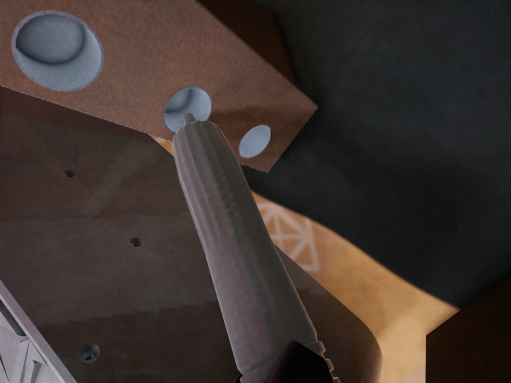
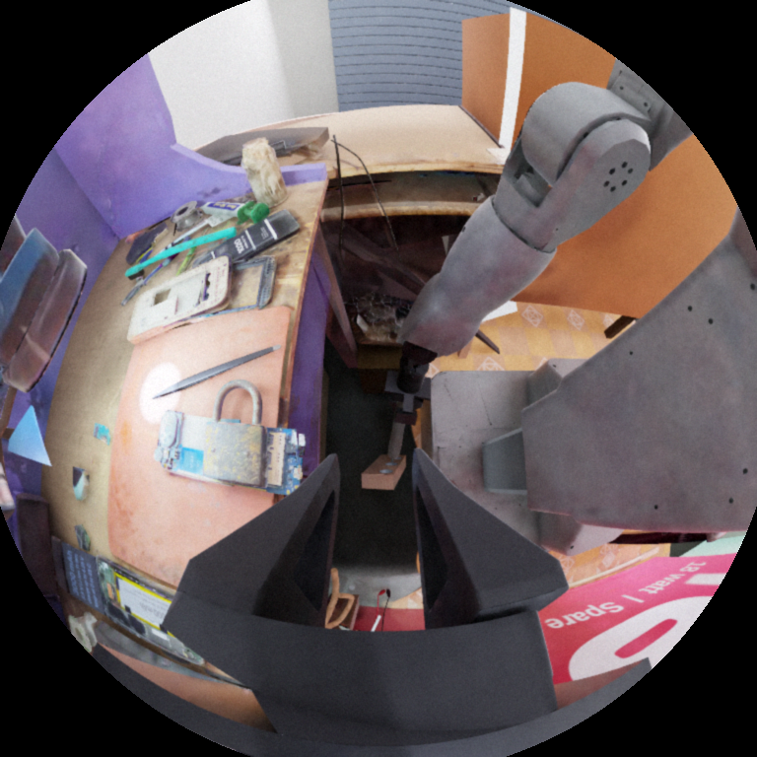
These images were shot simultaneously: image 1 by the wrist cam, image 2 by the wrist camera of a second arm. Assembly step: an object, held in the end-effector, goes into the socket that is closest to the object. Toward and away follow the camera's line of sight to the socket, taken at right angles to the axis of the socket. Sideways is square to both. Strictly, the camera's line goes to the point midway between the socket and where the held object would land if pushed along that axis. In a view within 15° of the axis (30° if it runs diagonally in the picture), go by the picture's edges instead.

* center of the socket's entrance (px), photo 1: (188, 111)
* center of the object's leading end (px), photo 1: (188, 117)
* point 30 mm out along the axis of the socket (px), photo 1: (212, 138)
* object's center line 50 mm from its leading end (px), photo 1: (211, 177)
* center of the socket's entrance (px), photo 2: (391, 464)
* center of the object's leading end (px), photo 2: (392, 462)
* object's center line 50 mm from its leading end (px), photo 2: (395, 445)
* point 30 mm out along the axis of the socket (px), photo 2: (391, 453)
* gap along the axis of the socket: 5 mm
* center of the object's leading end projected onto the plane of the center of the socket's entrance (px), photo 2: (392, 464)
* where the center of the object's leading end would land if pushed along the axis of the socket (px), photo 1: (185, 113)

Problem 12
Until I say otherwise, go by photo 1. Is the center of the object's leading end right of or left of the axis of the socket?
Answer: left

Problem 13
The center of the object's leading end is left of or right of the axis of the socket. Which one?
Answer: left

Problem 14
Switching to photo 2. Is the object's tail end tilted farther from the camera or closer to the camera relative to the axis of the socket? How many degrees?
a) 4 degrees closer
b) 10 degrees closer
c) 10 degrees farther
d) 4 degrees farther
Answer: b

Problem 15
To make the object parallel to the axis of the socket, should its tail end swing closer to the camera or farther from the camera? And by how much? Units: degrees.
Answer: farther, 10 degrees
